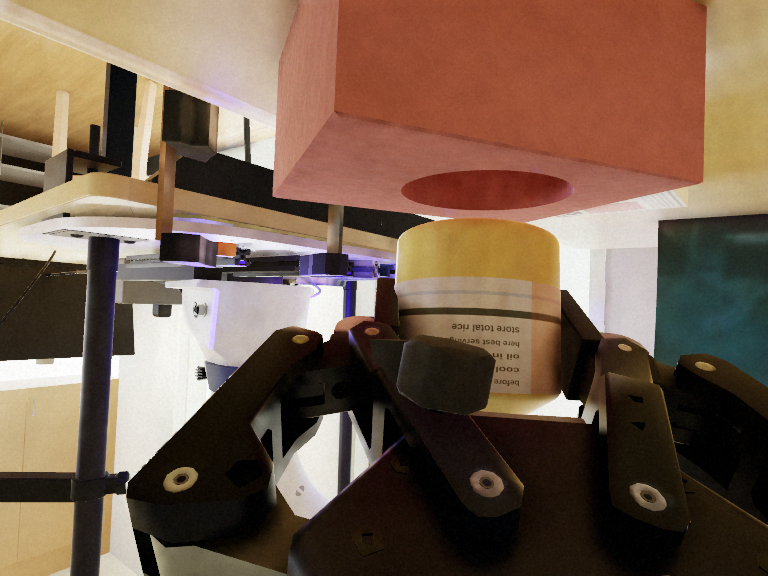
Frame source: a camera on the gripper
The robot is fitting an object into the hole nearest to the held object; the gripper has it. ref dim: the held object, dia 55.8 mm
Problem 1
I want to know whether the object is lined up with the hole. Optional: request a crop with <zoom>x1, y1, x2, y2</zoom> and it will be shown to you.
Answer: <zoom>370, 80, 710, 420</zoom>
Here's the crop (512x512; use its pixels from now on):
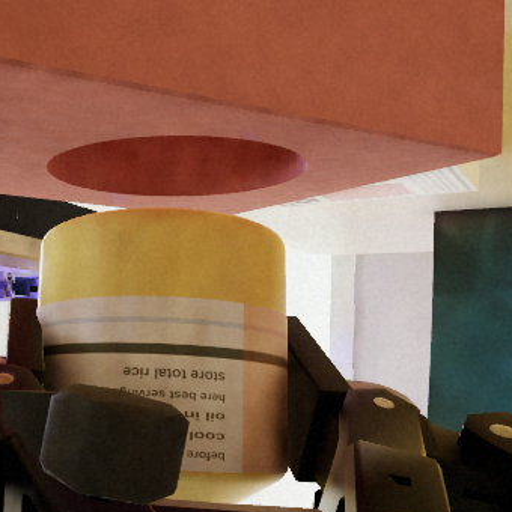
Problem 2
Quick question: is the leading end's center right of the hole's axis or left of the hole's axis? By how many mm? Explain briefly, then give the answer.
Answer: Leading end at [159, 237], hole at [172, 171]
Gap along the axis ≈ 15.3 mm
Pushed straight in, it lands at [161, 172]
Its miss has a component of 10.7 px left
Scale that way ≈ 4.41 px/mm
Offset = 10.7 / 4.41 = 2.4 mm
=> left, 2.4 mm
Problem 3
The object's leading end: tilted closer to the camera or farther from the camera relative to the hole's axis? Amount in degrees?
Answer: farther, 7°
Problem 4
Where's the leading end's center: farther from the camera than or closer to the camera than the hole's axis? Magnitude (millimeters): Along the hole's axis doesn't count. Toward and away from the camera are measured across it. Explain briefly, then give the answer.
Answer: Leading end at [159, 237], hole at [172, 171]
Gap along the axis ≈ 15.3 mm
Pushed straight in, it lands at [161, 172]
Its miss has a component of 1.0 px farther from the camera
Scale that way ≈ 1.02 px/mm
Offset = 1.0 / 1.02 = 1.0 mm
=> farther, 1.0 mm
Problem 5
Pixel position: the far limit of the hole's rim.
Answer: [170, 196]
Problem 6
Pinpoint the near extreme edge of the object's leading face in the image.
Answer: [159, 201]
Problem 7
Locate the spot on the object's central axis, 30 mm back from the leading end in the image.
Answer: [156, 367]
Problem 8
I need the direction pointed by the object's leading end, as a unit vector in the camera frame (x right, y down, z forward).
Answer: [0.06, -0.99, 0.15]
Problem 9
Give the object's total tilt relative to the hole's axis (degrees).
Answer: 7°
